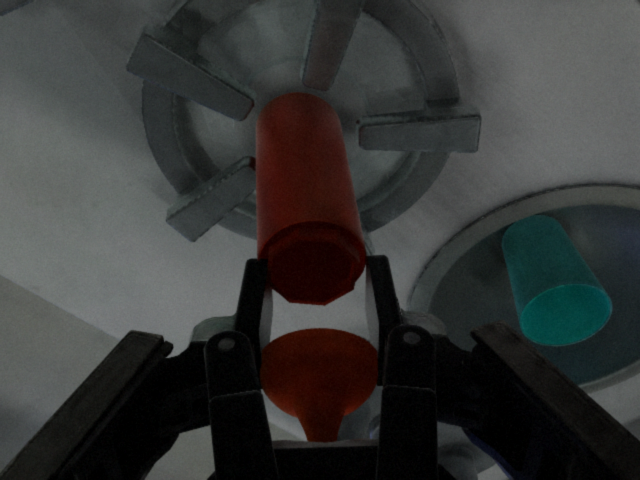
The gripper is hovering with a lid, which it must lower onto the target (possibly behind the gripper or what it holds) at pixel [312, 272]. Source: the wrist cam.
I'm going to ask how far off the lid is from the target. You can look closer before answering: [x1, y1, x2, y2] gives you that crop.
[160, 120, 520, 480]
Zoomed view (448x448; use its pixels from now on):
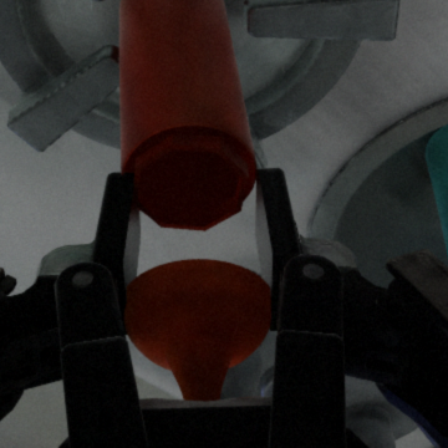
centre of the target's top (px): (189, 189)
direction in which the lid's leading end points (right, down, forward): [0.00, -0.69, 0.72]
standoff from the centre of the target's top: 26.9 mm
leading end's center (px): (197, 304)

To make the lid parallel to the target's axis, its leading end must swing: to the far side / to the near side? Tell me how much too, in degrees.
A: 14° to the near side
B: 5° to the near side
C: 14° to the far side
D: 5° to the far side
D
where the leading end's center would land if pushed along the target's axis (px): (196, 221)
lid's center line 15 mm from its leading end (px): (197, 363)

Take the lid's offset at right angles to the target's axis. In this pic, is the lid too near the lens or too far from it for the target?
Too far

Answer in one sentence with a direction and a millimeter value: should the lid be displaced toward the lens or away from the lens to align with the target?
It should be displaced 11.1 mm toward the lens.

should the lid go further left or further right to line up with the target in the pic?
further left
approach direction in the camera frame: [-0.01, -0.63, 0.77]
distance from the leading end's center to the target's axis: 11.3 mm
